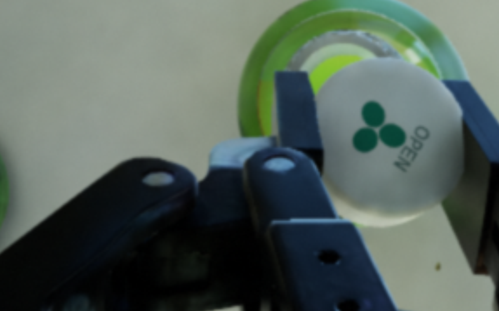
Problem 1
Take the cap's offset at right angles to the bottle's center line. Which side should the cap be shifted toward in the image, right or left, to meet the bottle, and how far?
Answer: Left, 5.6 mm

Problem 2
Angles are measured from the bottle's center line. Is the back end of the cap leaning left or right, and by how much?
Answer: Right, 10°

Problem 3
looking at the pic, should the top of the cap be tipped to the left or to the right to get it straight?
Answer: left

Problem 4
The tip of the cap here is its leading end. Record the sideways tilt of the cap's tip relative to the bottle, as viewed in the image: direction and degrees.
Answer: Left, 10°

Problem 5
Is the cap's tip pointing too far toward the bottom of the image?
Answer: Yes

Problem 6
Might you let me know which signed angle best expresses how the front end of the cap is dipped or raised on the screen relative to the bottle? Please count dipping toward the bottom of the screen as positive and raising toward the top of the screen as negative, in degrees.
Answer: +10°

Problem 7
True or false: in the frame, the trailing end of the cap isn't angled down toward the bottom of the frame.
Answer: True

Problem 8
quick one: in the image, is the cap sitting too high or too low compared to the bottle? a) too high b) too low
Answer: b

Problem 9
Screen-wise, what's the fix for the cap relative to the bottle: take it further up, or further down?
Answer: Take it further up on the screen.
